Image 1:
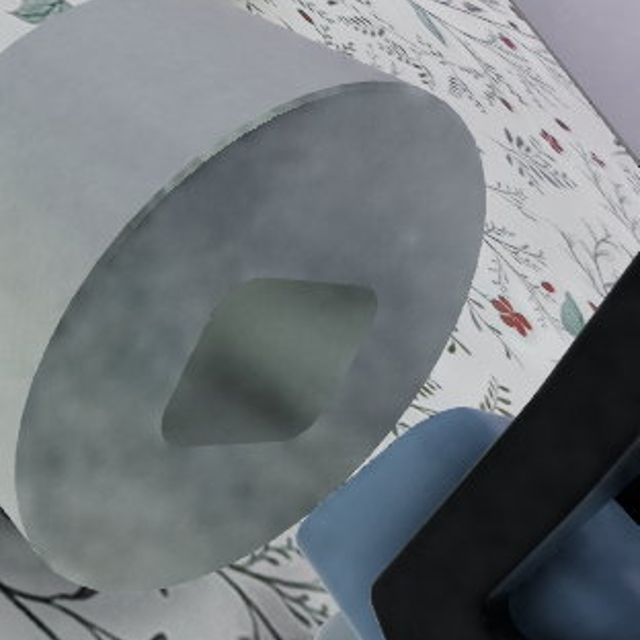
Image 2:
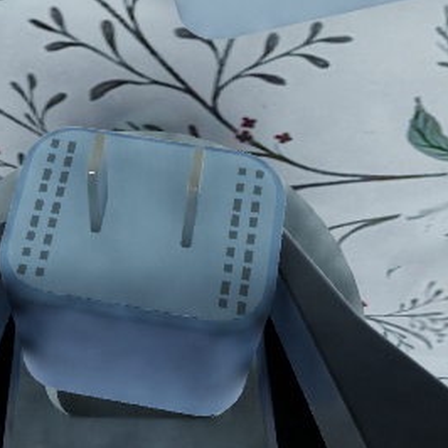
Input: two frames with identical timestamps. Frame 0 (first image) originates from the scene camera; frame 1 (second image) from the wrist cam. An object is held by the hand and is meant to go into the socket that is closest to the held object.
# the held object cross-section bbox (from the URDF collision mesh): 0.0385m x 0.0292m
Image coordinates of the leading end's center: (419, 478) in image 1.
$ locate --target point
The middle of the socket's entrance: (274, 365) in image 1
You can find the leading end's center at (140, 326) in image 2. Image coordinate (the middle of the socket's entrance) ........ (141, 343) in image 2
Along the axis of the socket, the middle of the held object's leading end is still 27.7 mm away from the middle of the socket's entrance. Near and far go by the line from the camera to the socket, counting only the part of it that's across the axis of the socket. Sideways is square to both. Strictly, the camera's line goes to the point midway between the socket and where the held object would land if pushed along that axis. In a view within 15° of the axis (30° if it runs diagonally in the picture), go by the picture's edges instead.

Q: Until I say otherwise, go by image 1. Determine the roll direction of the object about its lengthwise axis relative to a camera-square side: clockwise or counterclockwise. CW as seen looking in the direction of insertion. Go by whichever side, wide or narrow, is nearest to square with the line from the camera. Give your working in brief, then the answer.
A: Across its leading end, its midline runs from (341, 541) to (503, 409)
Square to the camera, that would run from (329, 537) to (512, 416)
So it's rolled about 18° counterclockwise
Final answer: Counterclockwise
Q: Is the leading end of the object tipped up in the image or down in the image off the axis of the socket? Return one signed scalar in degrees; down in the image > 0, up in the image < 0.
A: -13
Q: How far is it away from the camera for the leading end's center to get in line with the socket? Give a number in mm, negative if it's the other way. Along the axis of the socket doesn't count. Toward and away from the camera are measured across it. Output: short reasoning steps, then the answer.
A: Leading end at (419, 478), socket at (274, 365)
Gap along the axis ≈ 27.7 mm
Pushed straight in, it lands at (276, 364)
Its miss has a component of 0.9 px away from the camera
Scale that way ≈ 3.45 px/mm
Offset = 0.9 / 3.45 = 0.3 mm
Final answer: -0.3
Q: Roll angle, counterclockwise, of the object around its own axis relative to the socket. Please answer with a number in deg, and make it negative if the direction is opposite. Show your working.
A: Across its leading end, its midline runs from (341, 541) to (503, 409)
Matched to the socket, that would run from (351, 540) to (494, 408)
So it's rolled about 10° clockwise
Final answer: -10
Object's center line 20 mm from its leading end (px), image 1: (525, 611)
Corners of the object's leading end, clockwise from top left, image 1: (269, 539), (440, 393), (555, 423), (402, 543)
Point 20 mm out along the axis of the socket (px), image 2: (141, 330)
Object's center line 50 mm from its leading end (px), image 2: (145, 179)
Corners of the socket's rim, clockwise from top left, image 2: (47, 270), (236, 271), (239, 419), (43, 416)
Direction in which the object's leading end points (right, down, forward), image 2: [0.02, 0.49, 0.87]
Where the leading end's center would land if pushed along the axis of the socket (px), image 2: (139, 344)
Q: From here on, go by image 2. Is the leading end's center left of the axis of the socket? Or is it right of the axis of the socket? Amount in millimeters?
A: Left, 0.4 mm
